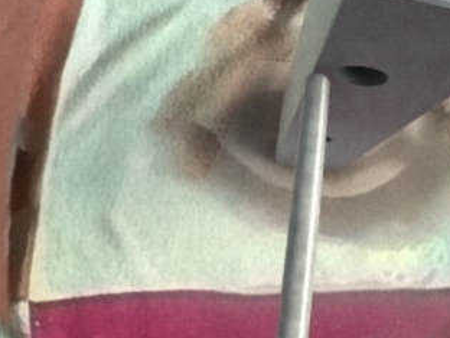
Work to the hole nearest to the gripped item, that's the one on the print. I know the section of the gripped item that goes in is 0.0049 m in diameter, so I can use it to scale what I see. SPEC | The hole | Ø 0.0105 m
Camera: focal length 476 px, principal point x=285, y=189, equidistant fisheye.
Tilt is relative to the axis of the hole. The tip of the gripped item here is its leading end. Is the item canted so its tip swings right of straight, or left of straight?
Left

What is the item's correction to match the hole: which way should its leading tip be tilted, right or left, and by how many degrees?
Right, 2 degrees

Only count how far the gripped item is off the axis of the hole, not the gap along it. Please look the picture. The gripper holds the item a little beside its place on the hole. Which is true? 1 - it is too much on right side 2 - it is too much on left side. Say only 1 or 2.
2

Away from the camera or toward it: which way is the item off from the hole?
toward

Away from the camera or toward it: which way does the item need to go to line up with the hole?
away

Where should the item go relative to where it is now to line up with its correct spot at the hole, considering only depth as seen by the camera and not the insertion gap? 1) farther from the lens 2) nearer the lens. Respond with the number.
1
